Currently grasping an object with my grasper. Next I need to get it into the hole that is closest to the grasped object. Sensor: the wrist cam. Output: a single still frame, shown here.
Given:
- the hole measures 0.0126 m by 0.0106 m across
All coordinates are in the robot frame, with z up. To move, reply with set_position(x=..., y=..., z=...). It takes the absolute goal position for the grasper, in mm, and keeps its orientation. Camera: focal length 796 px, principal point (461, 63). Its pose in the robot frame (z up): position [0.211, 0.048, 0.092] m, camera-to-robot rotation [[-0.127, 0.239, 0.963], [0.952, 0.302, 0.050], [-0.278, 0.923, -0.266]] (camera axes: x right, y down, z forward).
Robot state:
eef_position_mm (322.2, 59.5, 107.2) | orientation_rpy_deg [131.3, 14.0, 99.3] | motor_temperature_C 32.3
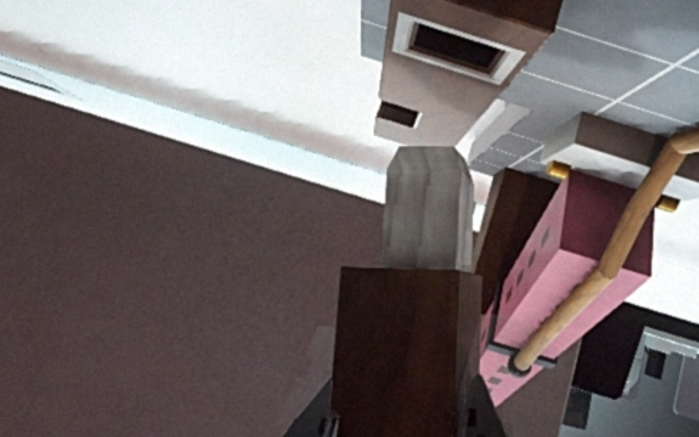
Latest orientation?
[131.3, 14.0, 99.3]
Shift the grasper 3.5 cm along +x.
set_position(x=357.2, y=59.5, z=107.2)
